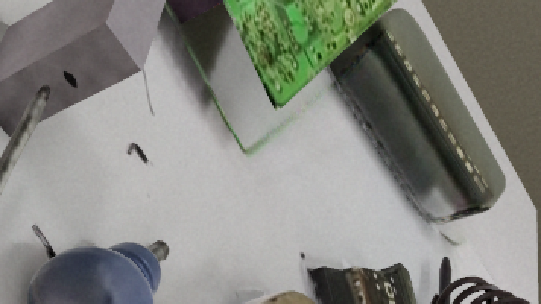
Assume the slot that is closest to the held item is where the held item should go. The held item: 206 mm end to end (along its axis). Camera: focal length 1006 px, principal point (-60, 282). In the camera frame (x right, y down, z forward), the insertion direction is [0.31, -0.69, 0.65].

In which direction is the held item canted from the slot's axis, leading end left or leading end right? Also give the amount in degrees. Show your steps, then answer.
Leading end at (47, 86)
30 mm back along its center line: (13, 151)
If it were straight, that would be at (20, 150)
The difference has a component of 5.4 px left
At about 3.72 px/mm, that's 5.4 / 3.72 = 1.5 mm
Its back end leans asin(1.5 / 30) = 3° that way, so its leading end points right
=> 3° right

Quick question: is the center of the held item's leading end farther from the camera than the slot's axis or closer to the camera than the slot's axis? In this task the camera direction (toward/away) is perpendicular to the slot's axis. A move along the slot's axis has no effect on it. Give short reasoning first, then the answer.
Leading end at (47, 86), slot at (70, 79)
Gap along the axis ≈ 4.9 mm
Pushed straight in, it lands at (51, 77)
Its miss has a component of 5.5 px farther from the camera
Scale that way ≈ 2.85 px/mm
Offset = 5.5 / 2.85 = 1.9 mm
=> Farther

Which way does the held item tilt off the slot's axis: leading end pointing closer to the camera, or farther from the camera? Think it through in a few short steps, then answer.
If it were straight, the held item would be seen about 37° from end-on
It's seen about 40° from end-on
Its back end leans 40 - 37 = 3° farther from the camera, so its leading end points closer to the camera
=> Closer
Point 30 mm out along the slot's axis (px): (45, 141)
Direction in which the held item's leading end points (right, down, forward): [0.37, -0.70, 0.61]
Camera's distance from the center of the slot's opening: 29.9 cm
